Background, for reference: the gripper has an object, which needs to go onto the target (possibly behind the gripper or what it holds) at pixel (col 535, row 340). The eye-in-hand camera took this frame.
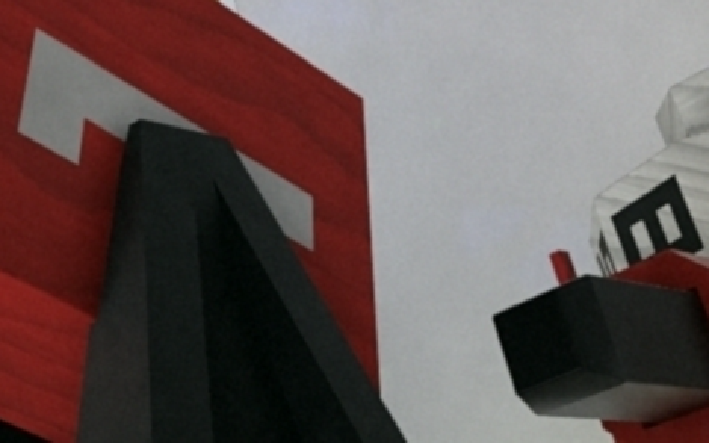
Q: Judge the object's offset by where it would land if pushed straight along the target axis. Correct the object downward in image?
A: Yes
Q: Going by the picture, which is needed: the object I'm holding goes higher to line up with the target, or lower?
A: lower
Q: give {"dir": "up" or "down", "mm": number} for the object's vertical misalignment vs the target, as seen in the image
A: {"dir": "up", "mm": 2}
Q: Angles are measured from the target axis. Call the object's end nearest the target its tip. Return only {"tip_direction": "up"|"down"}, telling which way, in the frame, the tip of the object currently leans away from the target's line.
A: {"tip_direction": "down"}
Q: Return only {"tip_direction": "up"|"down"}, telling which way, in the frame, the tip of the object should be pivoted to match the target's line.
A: {"tip_direction": "up"}
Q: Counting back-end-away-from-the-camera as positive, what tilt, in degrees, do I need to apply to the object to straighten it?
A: -6 degrees
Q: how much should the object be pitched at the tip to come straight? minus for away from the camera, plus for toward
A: -6°
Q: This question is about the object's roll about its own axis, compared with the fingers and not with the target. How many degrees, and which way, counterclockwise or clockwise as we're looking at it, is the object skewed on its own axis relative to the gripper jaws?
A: 5 degrees counterclockwise
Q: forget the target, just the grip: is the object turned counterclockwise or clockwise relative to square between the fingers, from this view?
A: counterclockwise
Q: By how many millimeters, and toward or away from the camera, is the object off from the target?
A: 8 mm away from the camera.
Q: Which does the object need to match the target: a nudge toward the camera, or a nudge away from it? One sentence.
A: It needs a nudge toward the camera.
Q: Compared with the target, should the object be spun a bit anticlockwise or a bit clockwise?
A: clockwise
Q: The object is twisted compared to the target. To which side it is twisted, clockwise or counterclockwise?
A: Counterclockwise
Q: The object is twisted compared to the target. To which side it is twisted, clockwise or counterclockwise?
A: Counterclockwise
